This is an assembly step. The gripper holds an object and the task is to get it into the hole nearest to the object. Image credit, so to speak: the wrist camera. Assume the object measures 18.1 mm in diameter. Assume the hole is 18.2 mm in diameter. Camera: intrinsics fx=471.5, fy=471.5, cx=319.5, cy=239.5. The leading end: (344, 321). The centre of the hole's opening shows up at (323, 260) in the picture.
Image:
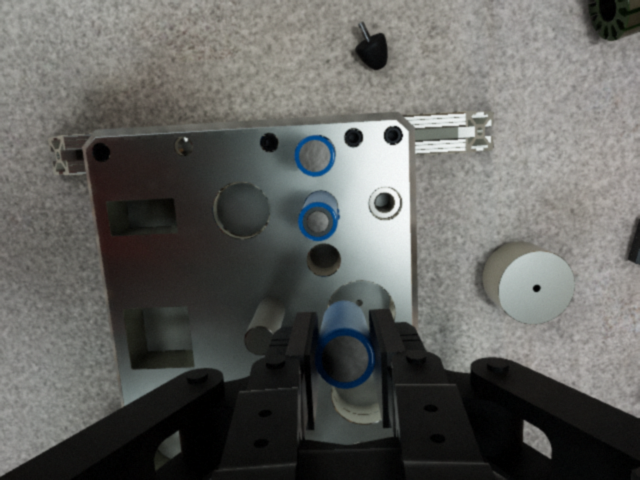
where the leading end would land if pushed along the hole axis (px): (340, 278)
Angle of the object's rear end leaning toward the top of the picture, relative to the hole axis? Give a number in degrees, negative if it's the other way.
+11.1
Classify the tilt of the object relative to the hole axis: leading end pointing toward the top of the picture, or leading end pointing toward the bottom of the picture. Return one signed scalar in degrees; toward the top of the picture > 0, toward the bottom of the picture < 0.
-11.1
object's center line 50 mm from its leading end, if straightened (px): (348, 377)
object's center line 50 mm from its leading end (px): (344, 348)
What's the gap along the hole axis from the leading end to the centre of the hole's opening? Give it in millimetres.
Unclear from nearly end-on: about 57 to 84 mm. A side view would settle it.
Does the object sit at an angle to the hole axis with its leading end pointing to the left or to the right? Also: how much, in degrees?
right, 1.4°
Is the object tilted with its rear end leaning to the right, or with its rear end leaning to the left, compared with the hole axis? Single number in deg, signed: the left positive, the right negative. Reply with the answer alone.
+1.4
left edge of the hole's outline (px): (307, 260)
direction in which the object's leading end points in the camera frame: [0.05, 0.00, 1.00]
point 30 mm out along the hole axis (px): (323, 274)
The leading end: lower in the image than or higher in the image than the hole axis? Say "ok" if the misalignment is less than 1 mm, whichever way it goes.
lower
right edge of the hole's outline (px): (340, 260)
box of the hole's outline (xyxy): [307, 244, 339, 275]
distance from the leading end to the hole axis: 14.4 mm
